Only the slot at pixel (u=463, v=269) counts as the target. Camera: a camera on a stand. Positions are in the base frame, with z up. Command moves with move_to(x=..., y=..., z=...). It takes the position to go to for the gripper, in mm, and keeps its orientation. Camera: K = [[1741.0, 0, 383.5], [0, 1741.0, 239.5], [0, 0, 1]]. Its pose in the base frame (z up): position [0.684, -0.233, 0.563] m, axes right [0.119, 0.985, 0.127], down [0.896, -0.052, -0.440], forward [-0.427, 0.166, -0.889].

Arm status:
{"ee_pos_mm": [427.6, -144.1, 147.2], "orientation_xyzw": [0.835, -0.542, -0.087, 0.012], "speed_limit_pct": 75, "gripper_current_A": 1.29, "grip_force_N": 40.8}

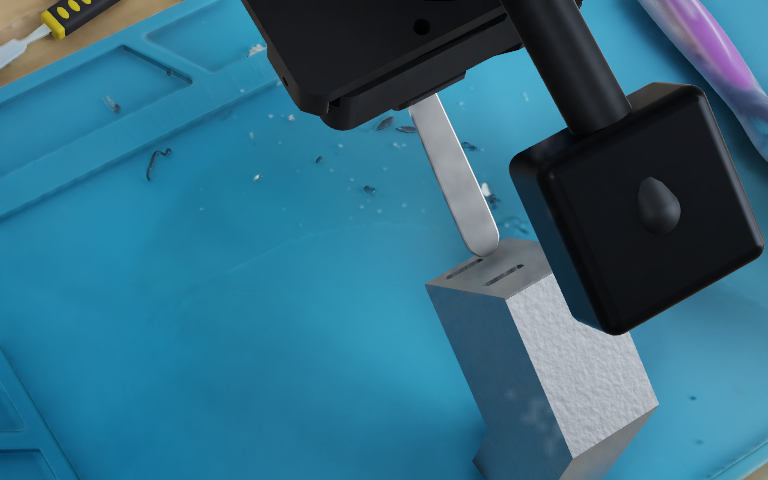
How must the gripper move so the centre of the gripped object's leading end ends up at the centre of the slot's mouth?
move_to(x=428.2, y=-150.4, z=139.5)
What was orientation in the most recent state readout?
[0.835, -0.542, -0.087, 0.012]
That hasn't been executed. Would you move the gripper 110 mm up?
move_to(x=427.6, y=-144.1, z=257.2)
